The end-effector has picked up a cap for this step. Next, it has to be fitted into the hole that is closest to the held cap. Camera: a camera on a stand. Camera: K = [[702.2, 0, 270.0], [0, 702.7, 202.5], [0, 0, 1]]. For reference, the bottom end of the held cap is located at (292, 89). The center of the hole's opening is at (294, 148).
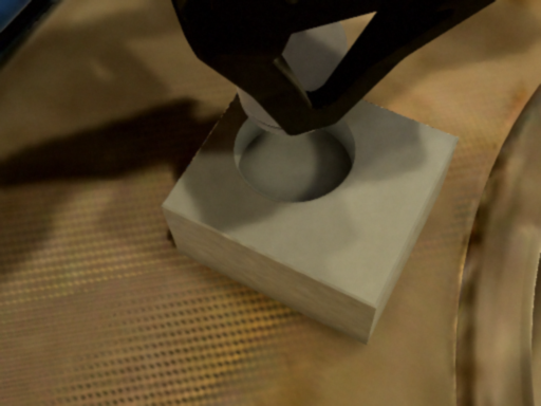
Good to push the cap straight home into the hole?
No. Swing the cap's rear end 3° right and 4° to the far side, pivoting on its lower end. Move the cap 13 mm to the near side. Then slide it straight in.
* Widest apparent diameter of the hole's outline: 122 px
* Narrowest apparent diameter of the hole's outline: 103 px
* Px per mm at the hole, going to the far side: 2.9
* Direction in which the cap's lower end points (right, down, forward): [0.09, 0.40, 0.91]
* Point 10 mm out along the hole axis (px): (293, 129)
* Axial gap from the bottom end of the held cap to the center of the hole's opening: 11 mm
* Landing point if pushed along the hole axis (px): (292, 110)
